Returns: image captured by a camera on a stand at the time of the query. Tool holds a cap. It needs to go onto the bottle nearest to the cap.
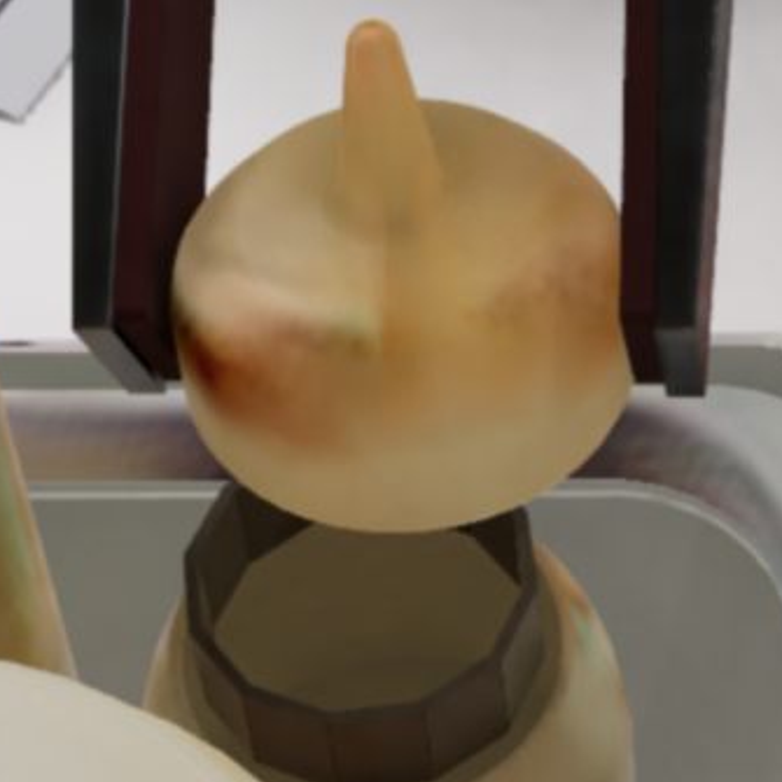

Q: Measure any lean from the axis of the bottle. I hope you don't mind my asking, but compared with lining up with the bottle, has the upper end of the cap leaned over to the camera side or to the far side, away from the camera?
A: Far side
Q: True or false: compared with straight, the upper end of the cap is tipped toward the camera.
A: False
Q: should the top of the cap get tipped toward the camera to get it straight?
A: yes
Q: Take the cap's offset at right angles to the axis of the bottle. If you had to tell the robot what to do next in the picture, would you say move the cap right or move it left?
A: I'd say move it left.
